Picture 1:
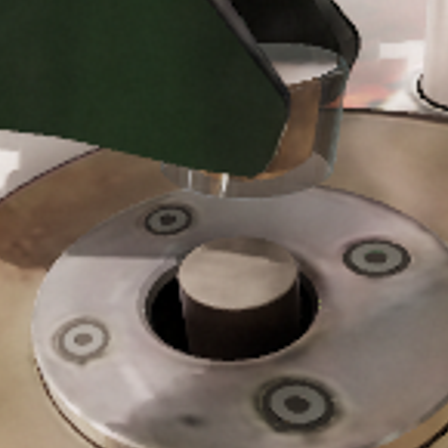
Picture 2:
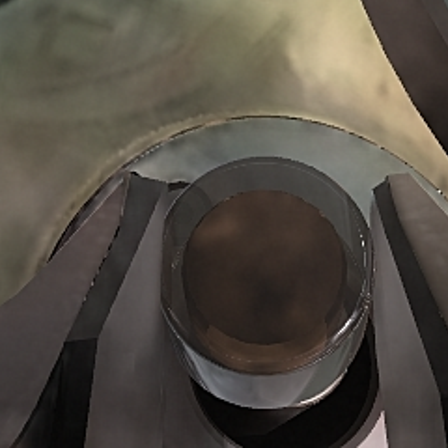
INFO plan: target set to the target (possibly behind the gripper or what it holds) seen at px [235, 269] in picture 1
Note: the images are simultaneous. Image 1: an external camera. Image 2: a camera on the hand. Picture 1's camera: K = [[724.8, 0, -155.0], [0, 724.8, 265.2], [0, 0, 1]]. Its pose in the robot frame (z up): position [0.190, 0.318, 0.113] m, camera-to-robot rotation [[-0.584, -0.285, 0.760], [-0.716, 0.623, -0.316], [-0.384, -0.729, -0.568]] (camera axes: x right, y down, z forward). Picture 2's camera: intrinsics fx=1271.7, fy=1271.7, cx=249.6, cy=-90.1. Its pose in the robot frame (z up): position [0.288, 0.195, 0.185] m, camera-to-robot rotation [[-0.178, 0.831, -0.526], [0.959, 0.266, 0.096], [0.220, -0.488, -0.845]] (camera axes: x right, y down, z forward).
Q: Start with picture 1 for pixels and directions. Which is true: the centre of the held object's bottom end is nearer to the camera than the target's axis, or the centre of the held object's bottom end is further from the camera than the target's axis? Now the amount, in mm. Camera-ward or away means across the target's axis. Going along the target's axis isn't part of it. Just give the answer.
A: 6.4 mm further
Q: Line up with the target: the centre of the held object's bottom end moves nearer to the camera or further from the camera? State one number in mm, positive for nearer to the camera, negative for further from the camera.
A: 6.4
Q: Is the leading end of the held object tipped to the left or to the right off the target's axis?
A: left
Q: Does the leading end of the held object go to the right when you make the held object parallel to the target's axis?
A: yes
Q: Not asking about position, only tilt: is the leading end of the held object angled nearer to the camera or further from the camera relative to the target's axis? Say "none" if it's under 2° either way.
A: nearer
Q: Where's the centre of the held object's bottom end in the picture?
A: (243, 167)
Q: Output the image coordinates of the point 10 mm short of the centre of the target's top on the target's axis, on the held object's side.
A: (230, 225)
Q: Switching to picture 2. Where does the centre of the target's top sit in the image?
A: (287, 334)
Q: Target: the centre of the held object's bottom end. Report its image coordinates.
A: (265, 302)
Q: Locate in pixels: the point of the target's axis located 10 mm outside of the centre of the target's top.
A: (306, 317)
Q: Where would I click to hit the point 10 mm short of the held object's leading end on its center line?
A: (264, 277)
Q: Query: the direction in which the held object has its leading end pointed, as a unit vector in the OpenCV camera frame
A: [0.02, 0.55, 0.84]
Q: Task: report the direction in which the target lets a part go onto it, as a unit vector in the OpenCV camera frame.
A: [-0.22, 0.49, 0.84]
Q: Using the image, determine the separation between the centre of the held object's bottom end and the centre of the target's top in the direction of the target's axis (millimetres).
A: 16.6
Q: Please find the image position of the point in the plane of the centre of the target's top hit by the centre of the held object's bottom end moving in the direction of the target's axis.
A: (236, 331)
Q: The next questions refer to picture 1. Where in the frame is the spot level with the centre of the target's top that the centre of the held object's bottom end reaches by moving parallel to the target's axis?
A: (250, 243)
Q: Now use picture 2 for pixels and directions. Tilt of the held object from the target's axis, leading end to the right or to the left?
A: right
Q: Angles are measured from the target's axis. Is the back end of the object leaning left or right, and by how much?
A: Left, 13.7°
